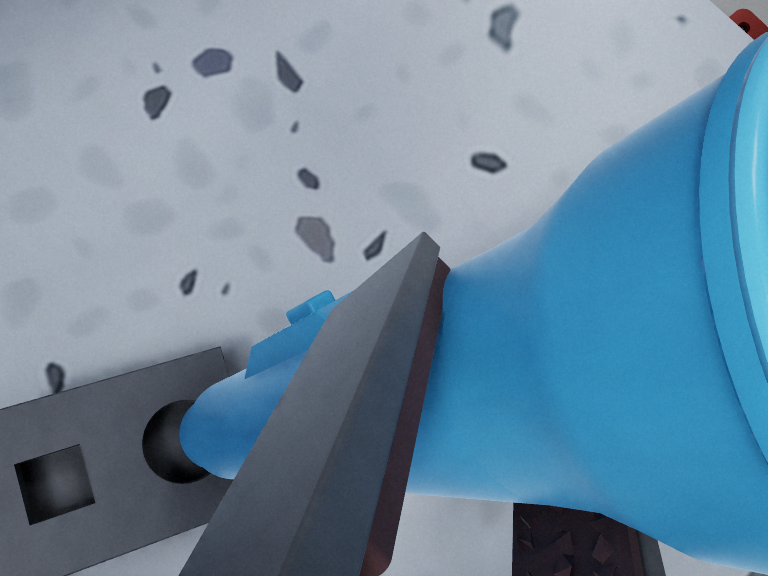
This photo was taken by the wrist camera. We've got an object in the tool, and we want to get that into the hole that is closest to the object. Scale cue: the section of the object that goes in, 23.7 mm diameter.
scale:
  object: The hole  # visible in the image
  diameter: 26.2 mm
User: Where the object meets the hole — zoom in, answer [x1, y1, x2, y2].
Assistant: [90, 310, 320, 540]
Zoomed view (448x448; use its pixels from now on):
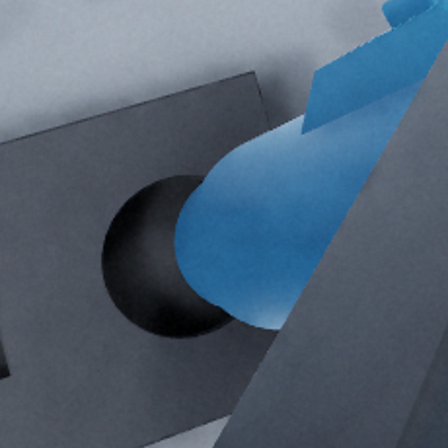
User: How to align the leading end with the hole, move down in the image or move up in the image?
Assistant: Down
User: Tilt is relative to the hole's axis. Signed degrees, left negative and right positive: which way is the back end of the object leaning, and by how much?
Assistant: +11°
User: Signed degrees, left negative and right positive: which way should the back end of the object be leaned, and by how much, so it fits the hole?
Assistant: -11°
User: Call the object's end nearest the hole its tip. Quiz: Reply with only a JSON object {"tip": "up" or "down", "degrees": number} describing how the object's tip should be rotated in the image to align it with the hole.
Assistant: {"tip": "up", "degrees": 2}
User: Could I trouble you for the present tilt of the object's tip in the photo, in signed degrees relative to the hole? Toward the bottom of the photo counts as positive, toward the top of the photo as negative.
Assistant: +2°
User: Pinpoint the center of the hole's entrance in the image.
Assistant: (185, 255)
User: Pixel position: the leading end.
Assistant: (242, 239)
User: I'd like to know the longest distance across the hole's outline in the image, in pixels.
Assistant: 169 px
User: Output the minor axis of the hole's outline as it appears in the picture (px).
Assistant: 159 px
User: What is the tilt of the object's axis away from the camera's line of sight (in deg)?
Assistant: 17°
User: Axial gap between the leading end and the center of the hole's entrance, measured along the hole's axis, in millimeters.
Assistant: Unclear when looking along the axis: roughly 0 to 16 mm. A look from the side would settle it.
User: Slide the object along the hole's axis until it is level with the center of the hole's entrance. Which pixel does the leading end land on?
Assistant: (240, 239)
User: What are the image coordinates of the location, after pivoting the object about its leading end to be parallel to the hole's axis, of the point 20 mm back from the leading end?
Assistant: (254, 235)
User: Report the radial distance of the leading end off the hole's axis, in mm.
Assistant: 9.0 mm
